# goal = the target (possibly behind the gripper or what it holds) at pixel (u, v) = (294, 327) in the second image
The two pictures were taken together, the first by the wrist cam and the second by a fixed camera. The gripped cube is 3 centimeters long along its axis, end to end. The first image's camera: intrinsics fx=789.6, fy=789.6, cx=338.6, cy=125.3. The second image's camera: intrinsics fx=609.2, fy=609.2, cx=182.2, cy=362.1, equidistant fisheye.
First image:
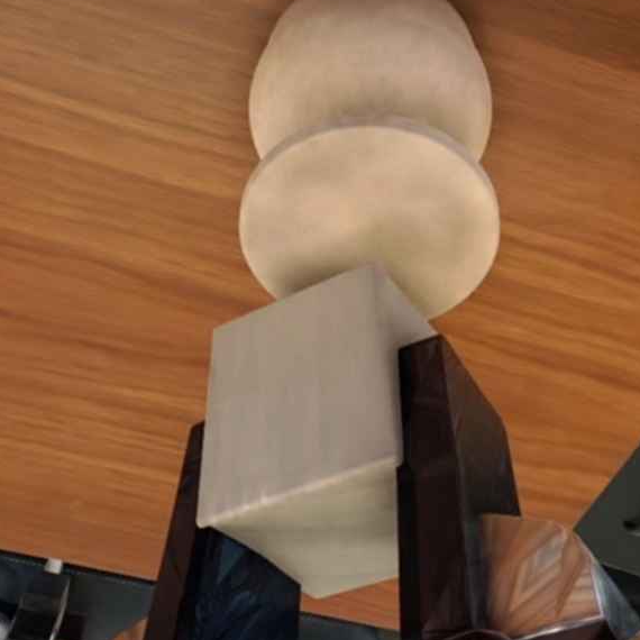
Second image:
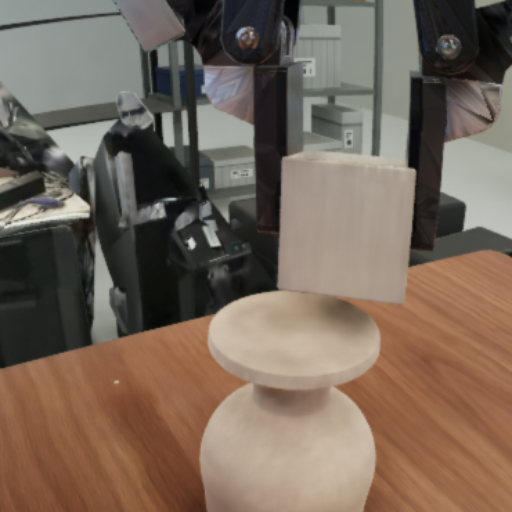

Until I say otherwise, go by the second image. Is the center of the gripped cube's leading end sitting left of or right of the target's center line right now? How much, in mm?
11.6 mm right
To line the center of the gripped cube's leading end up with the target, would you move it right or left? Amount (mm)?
11.6 mm left
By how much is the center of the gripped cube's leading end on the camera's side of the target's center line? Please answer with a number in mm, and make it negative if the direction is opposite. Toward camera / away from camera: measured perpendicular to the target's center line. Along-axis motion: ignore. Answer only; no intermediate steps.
-8.3
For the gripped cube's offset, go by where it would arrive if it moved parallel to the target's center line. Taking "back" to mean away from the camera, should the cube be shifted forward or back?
forward
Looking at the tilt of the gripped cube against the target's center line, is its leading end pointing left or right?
Left
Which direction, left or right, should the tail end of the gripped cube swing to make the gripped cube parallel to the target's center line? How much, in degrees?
2° left
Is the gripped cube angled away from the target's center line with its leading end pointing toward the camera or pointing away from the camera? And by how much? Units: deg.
9° toward
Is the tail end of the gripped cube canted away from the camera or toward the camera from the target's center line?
Away
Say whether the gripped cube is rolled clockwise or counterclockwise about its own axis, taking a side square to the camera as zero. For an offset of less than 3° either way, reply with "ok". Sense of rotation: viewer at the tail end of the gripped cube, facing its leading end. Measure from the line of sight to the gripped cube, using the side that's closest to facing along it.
Clockwise
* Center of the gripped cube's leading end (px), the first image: (339, 342)
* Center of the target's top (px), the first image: (368, 238)
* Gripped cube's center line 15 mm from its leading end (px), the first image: (343, 432)
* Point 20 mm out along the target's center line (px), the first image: (367, 333)
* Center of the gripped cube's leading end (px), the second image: (345, 281)
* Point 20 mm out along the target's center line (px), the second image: (297, 248)
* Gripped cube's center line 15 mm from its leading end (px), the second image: (351, 219)
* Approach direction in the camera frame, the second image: [0.06, 0.84, 0.54]
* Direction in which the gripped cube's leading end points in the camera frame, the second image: [-0.01, 0.91, 0.41]
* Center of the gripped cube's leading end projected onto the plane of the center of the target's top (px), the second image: (343, 314)
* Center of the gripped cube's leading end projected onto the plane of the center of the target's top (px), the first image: (341, 302)
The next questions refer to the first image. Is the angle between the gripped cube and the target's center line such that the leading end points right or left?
Left
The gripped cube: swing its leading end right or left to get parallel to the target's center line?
Right
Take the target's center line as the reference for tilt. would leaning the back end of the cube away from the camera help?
no
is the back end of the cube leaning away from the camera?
yes
